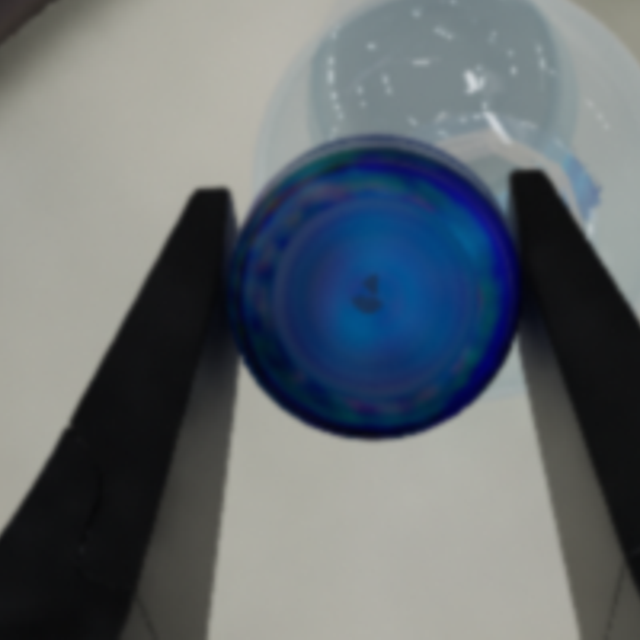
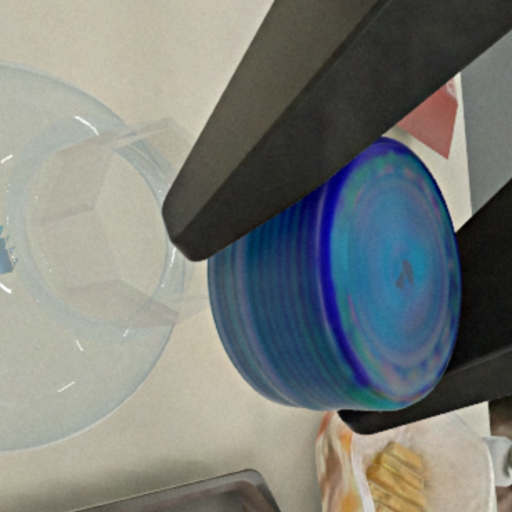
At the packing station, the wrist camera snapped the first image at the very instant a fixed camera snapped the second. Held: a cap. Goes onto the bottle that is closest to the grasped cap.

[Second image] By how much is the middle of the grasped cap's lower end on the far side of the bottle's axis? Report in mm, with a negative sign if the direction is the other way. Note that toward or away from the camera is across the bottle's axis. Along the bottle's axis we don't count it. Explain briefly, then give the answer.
The second image: leading end at (296, 280), bottle at (174, 218)
The first image: leading end at (375, 269), bottle at (484, 248)
Let g be the gap along the axis, d the offset away from the second image's camera, and s the offset downward in the second image
s ≈ 11.0 mm
In the second image it looks 13.2 mm out along the axis: 0.7 g + 0.71 d - 0.06 s = 13.2
In the first image it looks -12.9 mm across the axis (right is positive): -0.81 d - 0.59 s = -12.9
Solving: g = 11.8 mm, d = 7.9 mm
Answer: 7.9
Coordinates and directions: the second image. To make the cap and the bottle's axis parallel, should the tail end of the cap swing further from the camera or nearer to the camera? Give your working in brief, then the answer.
Leading end at (296, 280)
10 mm back along its center line: (361, 273)
If it were straight, that would be at (363, 270)
The difference has a component of 2.5 px nearer to the camera
At about 4.38 px/mm, that's 2.5 / 4.38 = 0.6 mm
Its tail end leans asin(0.6 / 10) = 3° that way, so its leading end points further from the camera
Answer: Further
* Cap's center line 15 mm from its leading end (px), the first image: (375, 297)
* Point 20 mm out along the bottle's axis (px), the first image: (496, 292)
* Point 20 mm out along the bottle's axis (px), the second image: (296, 186)
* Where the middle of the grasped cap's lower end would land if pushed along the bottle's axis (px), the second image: (230, 289)
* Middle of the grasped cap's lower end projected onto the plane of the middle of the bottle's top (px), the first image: (376, 245)
